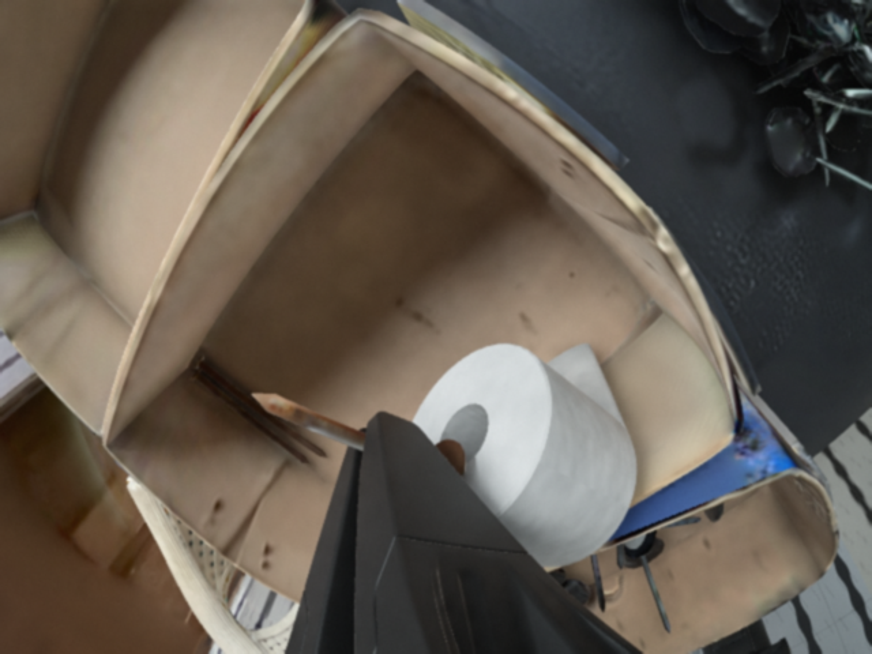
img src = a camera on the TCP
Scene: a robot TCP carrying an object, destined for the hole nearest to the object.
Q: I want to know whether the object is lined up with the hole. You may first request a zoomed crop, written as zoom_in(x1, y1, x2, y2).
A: zoom_in(230, 264, 620, 654)
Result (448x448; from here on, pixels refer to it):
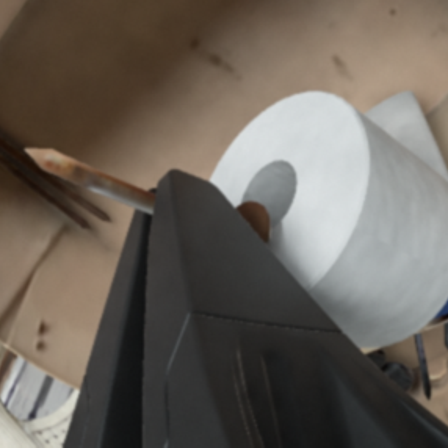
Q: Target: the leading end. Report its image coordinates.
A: x=247, y=239
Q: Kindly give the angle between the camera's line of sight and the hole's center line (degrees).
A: 54
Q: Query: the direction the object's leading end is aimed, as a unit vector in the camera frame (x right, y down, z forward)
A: [0.77, 0.45, 0.45]
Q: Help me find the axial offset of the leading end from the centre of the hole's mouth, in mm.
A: 2.9
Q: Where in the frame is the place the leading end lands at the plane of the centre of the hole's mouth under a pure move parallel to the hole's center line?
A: x=258, y=244
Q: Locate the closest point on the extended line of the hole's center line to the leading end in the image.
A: x=256, y=191
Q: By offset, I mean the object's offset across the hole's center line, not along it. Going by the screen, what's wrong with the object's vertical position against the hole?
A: It's low
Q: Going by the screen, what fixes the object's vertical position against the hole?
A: Bring it higher
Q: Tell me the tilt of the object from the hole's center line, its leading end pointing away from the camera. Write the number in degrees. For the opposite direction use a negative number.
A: 1
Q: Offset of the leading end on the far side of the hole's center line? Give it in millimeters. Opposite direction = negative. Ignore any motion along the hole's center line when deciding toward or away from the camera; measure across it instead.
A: -4.7
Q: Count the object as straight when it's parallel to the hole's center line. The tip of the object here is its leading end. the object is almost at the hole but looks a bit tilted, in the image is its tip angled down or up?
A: its tip is angled up.
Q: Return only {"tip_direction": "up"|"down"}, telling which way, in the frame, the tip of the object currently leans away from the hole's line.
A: {"tip_direction": "up"}
